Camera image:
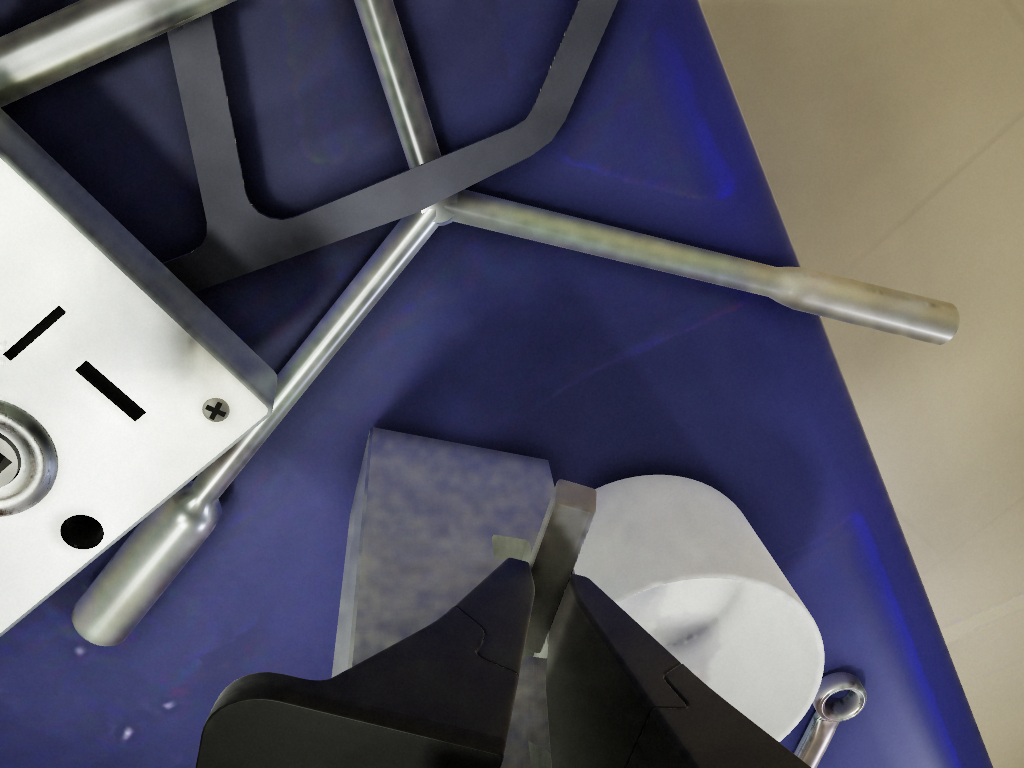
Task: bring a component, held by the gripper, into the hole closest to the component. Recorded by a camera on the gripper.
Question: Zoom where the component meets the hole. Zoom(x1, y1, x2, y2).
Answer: zoom(370, 430, 660, 720)
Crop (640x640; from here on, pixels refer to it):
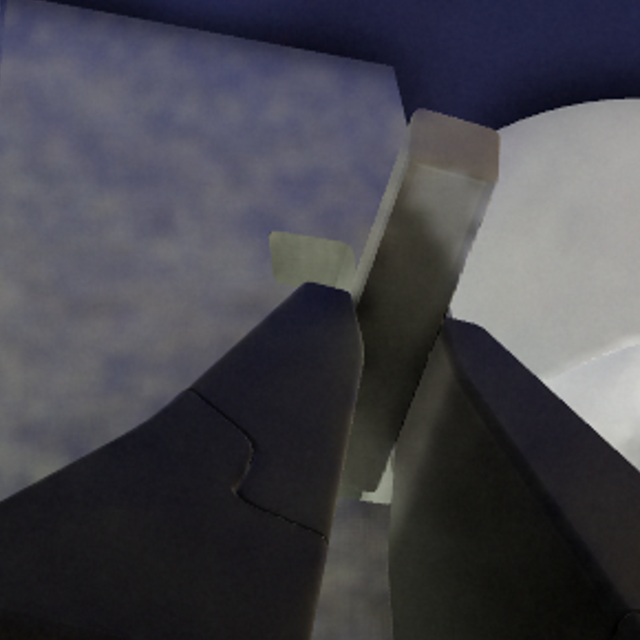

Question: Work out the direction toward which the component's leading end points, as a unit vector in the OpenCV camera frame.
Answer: [-0.26, 0.84, 0.48]

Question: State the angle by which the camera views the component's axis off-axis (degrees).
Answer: 48°

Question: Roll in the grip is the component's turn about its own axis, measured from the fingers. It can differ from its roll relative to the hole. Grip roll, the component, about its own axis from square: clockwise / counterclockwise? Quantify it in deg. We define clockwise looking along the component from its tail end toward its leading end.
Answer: clockwise, 3°

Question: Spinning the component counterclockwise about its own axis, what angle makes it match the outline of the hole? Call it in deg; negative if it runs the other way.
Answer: 11

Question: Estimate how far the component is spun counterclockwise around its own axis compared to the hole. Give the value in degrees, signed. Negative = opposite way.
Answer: -11

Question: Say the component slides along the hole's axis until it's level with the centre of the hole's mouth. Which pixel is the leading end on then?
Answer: [327, 490]

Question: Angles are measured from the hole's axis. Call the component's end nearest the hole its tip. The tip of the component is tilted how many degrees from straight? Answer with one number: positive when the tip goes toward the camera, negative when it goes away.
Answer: -4°

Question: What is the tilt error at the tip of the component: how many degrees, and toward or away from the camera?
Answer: 4° away from the camera

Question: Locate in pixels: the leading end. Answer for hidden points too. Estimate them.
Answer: [339, 455]

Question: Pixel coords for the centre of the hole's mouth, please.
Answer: [343, 462]

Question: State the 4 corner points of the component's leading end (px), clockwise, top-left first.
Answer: [303, 415], [383, 437], [376, 497], [293, 474]

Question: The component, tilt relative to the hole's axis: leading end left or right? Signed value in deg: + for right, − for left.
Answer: -1

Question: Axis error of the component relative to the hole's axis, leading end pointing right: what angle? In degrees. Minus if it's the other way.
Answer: -1

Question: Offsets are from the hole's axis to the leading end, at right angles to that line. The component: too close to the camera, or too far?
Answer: Too close

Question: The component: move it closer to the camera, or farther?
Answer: Farther
